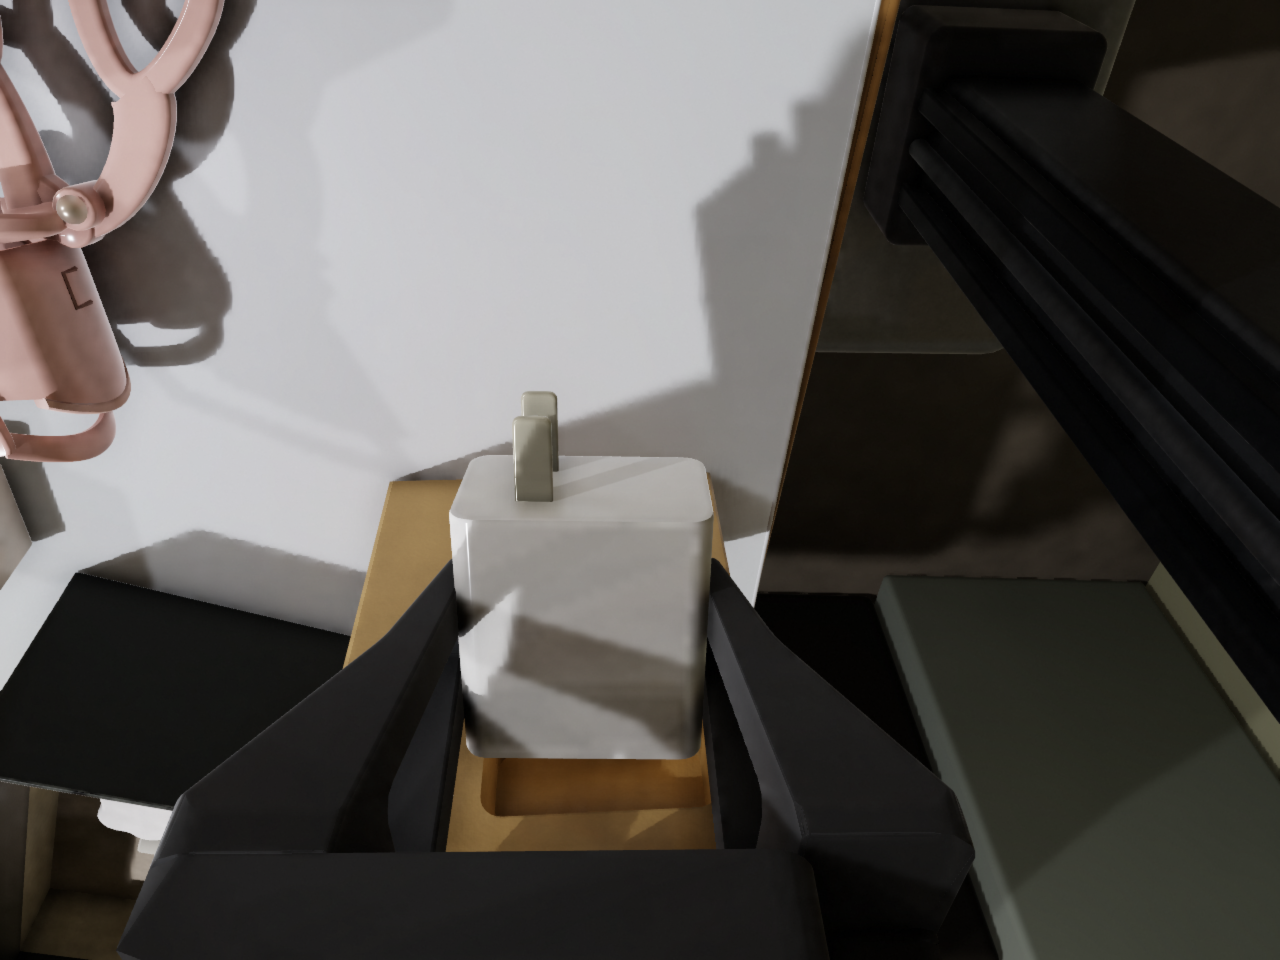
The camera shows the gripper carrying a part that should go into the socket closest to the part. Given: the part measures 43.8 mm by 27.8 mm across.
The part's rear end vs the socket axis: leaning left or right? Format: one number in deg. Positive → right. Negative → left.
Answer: 1.4
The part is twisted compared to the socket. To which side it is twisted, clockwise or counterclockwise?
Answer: Clockwise
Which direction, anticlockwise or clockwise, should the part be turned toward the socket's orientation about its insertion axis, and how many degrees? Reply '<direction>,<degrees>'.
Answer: anticlockwise,3.2
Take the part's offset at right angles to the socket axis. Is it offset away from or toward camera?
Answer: Toward
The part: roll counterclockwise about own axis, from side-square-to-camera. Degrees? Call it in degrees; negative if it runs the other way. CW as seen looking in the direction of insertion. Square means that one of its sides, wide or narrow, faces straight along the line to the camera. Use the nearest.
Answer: -2.9
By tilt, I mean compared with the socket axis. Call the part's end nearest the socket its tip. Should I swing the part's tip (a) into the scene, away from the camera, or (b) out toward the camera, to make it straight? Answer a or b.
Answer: a
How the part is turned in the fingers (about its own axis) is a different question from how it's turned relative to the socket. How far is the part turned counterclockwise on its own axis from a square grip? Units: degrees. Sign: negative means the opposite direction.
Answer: -1.6
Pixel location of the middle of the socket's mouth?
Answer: [599, 744]
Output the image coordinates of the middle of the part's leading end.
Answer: [586, 712]
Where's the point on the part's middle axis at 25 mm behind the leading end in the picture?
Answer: [585, 603]
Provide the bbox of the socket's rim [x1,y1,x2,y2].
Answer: [478, 680, 721, 817]
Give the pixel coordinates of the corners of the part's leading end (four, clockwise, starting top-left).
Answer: [485, 669], [693, 671], [702, 762], [463, 760]
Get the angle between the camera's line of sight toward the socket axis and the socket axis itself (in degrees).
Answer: 35.8
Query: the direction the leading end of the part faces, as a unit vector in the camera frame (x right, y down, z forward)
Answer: [-0.02, 0.91, 0.41]
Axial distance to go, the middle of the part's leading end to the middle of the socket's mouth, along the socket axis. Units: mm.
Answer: 13.1 mm
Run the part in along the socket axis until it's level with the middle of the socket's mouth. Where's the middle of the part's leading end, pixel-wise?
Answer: [588, 752]
